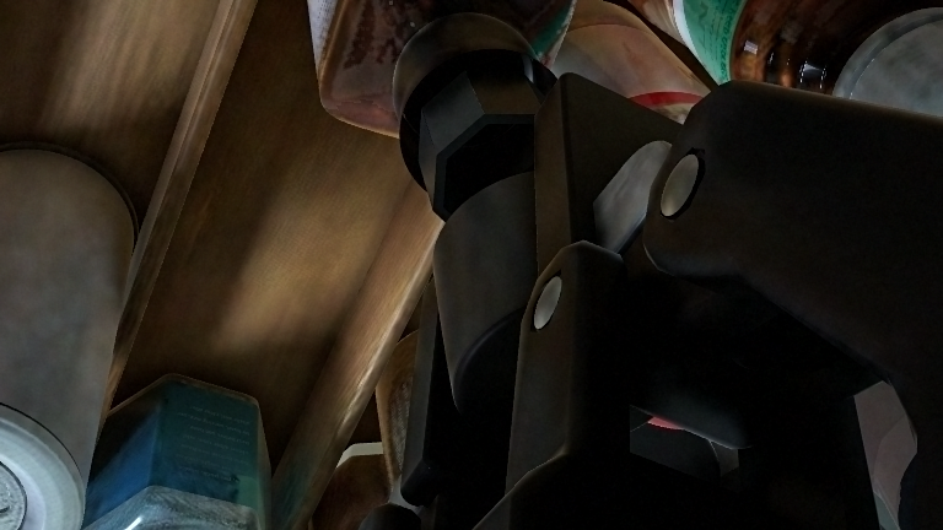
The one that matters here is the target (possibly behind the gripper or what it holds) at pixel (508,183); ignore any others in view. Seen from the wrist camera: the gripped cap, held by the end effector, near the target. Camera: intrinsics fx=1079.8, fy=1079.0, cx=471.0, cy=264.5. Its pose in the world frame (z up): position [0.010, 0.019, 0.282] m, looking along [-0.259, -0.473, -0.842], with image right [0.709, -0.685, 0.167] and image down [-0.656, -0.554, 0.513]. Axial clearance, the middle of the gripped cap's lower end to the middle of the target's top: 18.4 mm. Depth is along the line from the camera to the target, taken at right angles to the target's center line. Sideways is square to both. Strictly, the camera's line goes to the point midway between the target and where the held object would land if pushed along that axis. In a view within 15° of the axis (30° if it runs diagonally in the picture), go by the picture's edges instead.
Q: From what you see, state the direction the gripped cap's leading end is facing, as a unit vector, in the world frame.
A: [0.15, 0.16, -0.98]
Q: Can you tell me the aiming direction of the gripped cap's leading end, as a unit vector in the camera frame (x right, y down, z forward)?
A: [-0.16, -0.69, 0.71]
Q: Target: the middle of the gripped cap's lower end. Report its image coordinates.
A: x=538, y=252
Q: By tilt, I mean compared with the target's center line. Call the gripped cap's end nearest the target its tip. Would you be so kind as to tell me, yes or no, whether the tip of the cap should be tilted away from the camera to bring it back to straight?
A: Yes
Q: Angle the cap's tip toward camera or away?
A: away
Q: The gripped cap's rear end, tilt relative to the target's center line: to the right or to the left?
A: Left
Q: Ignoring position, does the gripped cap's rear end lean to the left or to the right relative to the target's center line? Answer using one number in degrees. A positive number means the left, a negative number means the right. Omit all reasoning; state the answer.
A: 5
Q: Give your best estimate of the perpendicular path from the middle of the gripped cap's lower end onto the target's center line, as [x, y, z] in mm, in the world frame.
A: [-0.1, 0.1, 0.0]
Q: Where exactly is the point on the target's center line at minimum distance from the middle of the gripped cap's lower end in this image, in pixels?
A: x=537, y=252
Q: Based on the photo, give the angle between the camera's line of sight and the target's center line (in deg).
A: 29°
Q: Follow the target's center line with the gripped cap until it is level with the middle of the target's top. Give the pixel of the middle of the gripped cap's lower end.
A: x=509, y=184
